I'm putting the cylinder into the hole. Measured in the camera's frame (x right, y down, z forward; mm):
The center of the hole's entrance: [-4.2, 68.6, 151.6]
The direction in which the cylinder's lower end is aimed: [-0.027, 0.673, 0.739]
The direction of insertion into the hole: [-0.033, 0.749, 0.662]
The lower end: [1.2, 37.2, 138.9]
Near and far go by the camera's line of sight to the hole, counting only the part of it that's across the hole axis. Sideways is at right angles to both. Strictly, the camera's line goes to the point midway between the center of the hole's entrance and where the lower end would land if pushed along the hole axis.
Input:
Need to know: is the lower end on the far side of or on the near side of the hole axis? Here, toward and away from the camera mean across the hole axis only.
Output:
Far side

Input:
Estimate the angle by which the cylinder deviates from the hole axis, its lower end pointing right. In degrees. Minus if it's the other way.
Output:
0.1

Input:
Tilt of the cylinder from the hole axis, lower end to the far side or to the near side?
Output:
Far side

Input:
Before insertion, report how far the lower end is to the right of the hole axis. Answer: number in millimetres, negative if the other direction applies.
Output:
3.9
